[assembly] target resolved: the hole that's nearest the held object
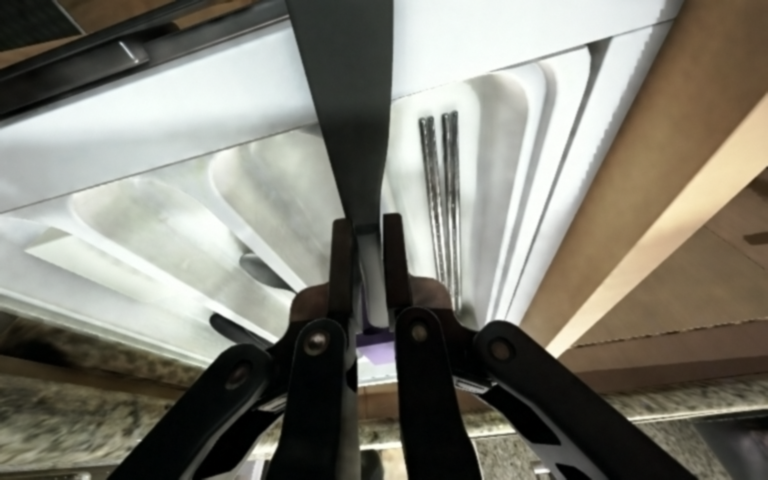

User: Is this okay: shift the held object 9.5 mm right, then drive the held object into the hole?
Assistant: No. That move goes the wrong way. Swing the held object's tail end 11 degrees left and 3 degrees up in the image, pivoting on its leading end. Shift the held object 9.5 mm left. Then guide it straight in.
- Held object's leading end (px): (383, 325)
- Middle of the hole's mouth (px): (374, 330)
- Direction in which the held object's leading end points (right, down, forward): [0.05, 0.61, 0.79]
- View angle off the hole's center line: 25 degrees
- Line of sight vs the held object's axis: 18 degrees
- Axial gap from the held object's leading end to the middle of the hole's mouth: 9.3 mm
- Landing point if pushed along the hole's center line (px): (386, 329)
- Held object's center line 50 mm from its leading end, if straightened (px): (363, 294)
